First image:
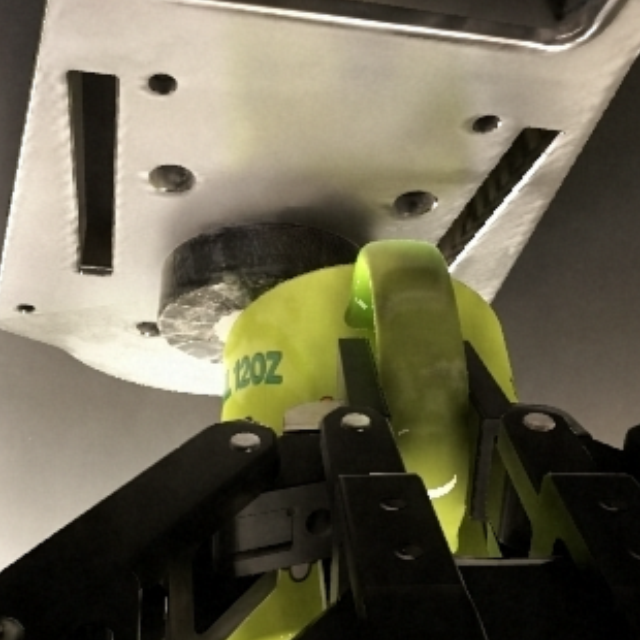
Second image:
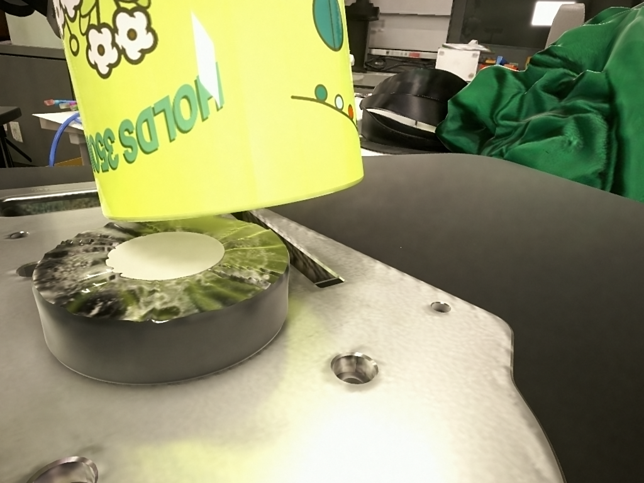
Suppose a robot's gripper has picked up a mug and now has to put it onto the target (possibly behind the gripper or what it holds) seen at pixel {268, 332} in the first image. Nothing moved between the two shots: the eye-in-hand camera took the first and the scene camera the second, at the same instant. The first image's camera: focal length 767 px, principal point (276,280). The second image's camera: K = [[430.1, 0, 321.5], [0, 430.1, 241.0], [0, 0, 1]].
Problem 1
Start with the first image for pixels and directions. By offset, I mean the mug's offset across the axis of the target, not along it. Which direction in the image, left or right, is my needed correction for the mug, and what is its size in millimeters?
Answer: Left, 29.5 mm
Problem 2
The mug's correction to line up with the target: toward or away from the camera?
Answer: Away
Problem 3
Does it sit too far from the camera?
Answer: No.
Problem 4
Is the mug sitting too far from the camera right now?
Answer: No
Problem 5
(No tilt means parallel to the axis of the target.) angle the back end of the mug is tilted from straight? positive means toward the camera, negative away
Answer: +14°
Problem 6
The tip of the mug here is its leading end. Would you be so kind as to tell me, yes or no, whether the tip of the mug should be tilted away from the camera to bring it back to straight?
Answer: No
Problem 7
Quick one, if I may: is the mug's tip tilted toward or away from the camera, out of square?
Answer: Away
